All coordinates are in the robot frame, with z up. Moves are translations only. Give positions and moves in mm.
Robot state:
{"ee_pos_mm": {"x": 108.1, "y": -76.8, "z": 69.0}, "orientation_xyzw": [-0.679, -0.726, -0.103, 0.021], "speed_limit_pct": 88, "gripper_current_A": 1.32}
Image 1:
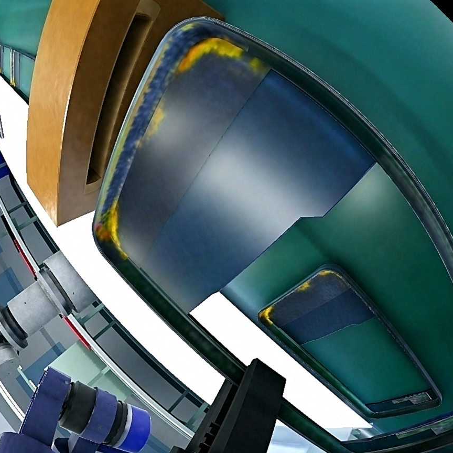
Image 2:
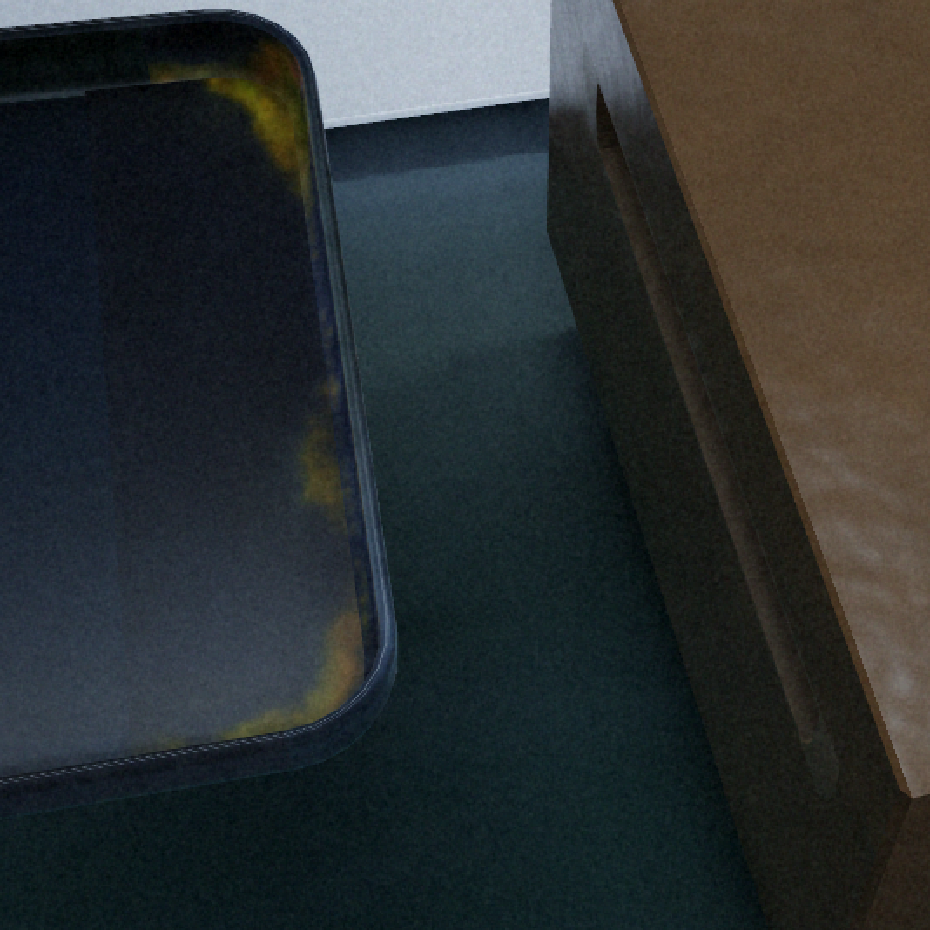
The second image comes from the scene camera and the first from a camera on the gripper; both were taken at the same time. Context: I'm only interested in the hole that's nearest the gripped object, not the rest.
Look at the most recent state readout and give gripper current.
1.32 A
